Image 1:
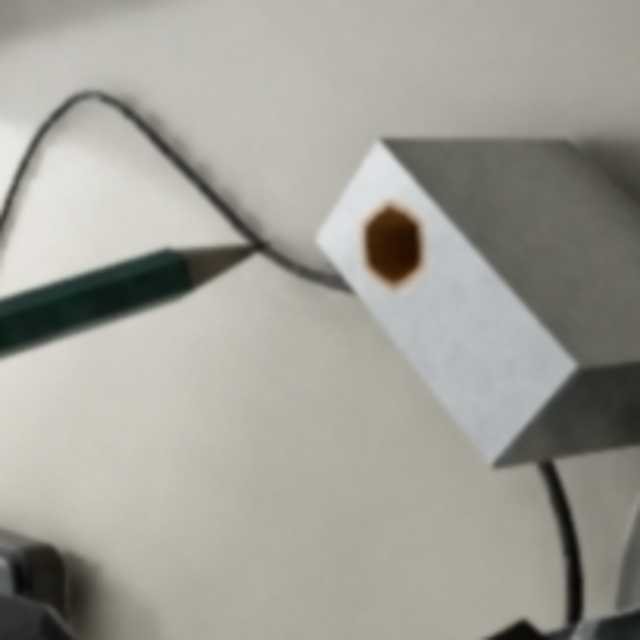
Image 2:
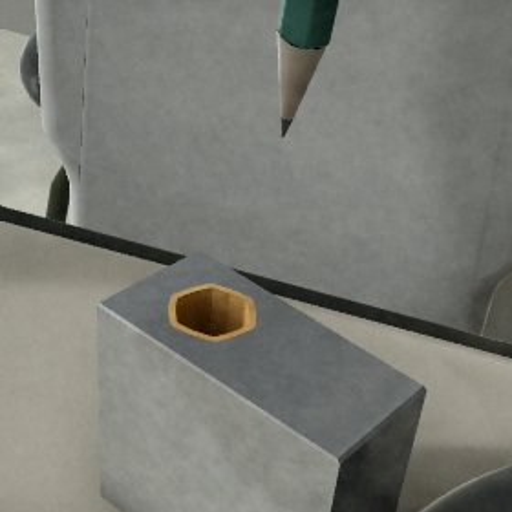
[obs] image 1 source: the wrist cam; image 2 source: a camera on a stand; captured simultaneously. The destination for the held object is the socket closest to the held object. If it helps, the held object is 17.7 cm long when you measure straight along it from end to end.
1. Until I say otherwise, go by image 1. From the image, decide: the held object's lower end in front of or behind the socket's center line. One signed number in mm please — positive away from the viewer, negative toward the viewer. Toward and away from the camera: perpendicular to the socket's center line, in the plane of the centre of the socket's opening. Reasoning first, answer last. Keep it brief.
Image 1: leading end at x=271, y=242, socket at x=392, y=245
Image 2: leading end at x=283, y=136, socket at x=212, y=311
Let g be the gap along the axis, d the offset away from image 1's camera, and s the offset downward in image 1
s ≈ -1.2 mm
In image 1 it looks 16.4 mm out along the axis: 0.69 g + 0.72 d = 16.4
In image 2 it looks 8.2 mm across the axis (right is positive): -1.0 d + 0.09 s = 8.2
Solving: g = 32.4 mm, d = -8.3 mm
Answer: -8.3
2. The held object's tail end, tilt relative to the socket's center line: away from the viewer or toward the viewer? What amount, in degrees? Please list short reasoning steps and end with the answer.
If it were straight, the held object would be seen about 49° from end-on
It's seen about 48° from end-on
Its tail end leans 49 - 48 = 1° toward the viewer, so its leading end points away from the viewer
Answer: Toward, 1 degree
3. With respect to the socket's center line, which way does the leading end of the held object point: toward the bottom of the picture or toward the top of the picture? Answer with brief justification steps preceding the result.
Leading end at x=271, y=242
30 mm back along its center line: x=106, y=294
If it were straight, that would be at x=96, y=251
The difference has a component of 44.2 px toward the bottom of the picture
At about 7.59 px/mm, that's 44.2 / 7.59 = 5.8 mm
Its tail end leans asin(5.8 / 30) = 11° that way, so its leading end points toward the top of the picture
Answer: Up
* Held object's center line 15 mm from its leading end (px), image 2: x=299, y=52
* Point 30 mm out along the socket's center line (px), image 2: x=224, y=150
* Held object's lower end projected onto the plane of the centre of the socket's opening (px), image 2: x=263, y=307
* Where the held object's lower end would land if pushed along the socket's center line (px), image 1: x=432, y=235
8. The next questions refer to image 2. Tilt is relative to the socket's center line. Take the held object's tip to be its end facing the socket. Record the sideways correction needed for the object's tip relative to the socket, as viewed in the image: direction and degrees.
Right, 3°
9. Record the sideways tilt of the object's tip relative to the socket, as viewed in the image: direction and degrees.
Left, 3°
